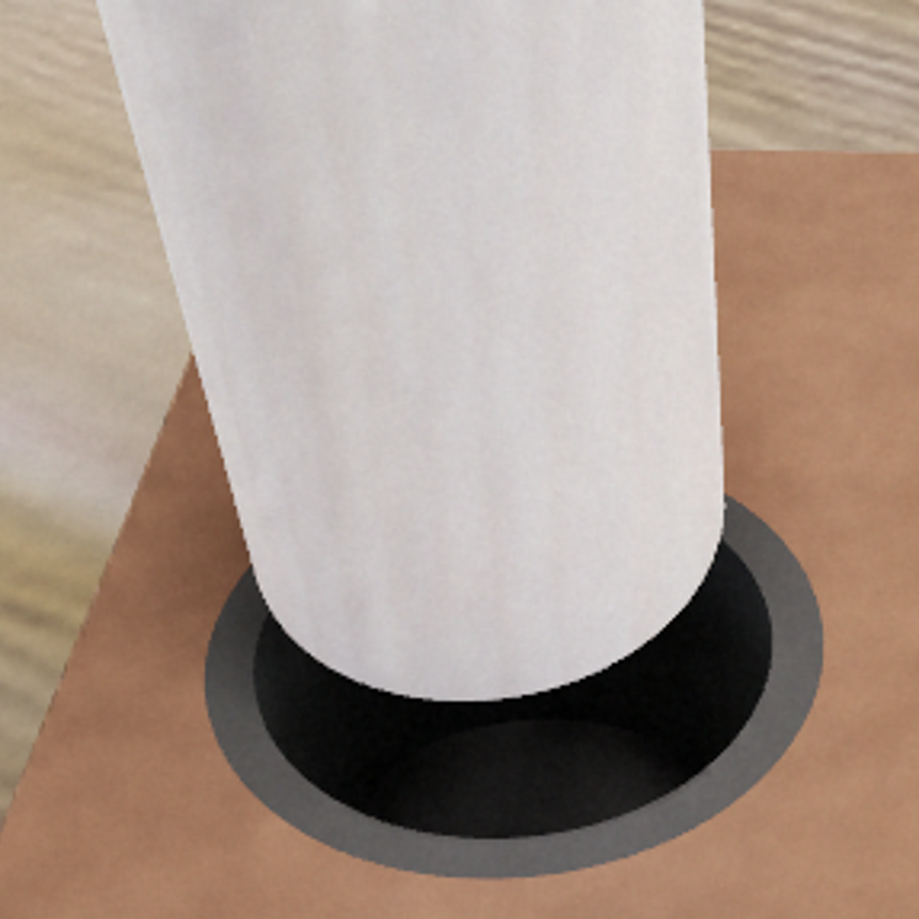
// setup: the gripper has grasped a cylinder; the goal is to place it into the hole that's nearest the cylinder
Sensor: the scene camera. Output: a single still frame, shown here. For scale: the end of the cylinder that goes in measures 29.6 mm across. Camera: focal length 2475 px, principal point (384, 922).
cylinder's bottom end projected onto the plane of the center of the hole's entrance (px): (491, 570)
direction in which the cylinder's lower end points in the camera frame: [0.14, 0.55, 0.82]
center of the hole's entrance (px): (510, 646)
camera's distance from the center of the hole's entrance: 15.4 cm
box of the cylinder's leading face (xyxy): [252, 351, 722, 702]
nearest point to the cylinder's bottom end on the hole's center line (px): (504, 593)
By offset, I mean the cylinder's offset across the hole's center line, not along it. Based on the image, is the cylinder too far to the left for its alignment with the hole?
Yes
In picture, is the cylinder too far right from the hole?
No
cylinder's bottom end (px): (485, 518)
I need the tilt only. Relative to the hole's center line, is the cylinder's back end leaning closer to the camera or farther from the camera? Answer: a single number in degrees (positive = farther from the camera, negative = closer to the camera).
-6
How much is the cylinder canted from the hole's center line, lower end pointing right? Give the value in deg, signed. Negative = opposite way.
2
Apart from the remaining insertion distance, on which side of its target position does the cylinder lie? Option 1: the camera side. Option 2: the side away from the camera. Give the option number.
2
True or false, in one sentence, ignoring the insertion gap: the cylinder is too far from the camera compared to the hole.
True, it is too far from the camera.
